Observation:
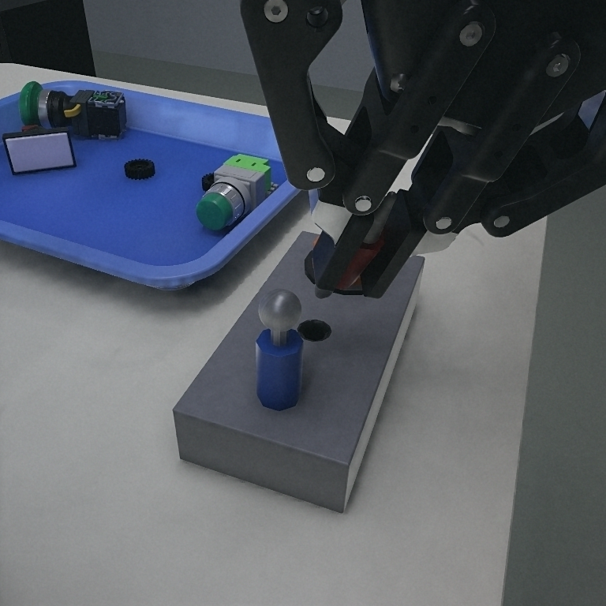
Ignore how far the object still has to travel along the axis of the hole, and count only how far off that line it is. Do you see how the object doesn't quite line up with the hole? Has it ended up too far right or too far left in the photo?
It's ended up too far right.

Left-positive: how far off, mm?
-1.4 mm

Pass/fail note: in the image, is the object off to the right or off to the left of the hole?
Off to the right

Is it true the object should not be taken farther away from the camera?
Yes

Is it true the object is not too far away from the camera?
No

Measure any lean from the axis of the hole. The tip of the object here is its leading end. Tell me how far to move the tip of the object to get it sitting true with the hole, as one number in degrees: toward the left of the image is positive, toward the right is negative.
-19°

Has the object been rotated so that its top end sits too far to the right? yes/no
yes

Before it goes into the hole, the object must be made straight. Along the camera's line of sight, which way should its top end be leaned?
Away from the camera

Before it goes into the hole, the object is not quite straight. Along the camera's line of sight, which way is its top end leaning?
Toward the camera
